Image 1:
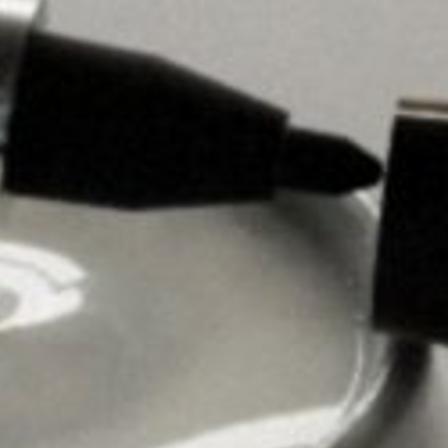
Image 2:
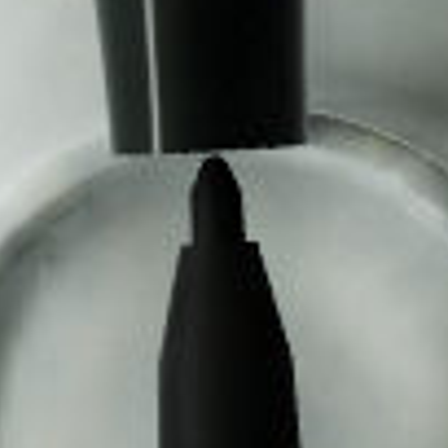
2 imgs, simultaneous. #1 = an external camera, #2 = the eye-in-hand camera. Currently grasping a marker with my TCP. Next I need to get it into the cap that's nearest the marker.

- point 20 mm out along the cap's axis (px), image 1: (83, 179)
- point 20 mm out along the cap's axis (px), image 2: (223, 405)
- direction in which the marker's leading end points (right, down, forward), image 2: [-0.06, -1.00, 0.03]
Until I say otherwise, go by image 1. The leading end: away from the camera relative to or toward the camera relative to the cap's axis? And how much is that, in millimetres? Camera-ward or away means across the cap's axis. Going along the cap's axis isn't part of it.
toward, 2.0 mm
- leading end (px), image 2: (213, 154)
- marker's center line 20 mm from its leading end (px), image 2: (227, 416)
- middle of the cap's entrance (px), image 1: (385, 214)
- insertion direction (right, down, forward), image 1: [0.99, 0.11, -0.07]
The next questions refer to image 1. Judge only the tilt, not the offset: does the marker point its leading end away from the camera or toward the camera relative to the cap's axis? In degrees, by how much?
away, 2 degrees
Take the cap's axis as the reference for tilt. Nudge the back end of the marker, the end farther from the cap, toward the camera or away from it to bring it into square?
Away from it
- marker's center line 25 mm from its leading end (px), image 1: (5, 109)
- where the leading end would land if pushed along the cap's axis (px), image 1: (389, 174)
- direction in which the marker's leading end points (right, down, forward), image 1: [0.99, 0.17, -0.04]
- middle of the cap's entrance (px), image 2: (209, 151)
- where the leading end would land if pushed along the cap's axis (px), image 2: (213, 150)
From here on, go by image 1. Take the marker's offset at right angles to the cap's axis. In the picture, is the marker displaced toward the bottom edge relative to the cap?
No
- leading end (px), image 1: (384, 174)
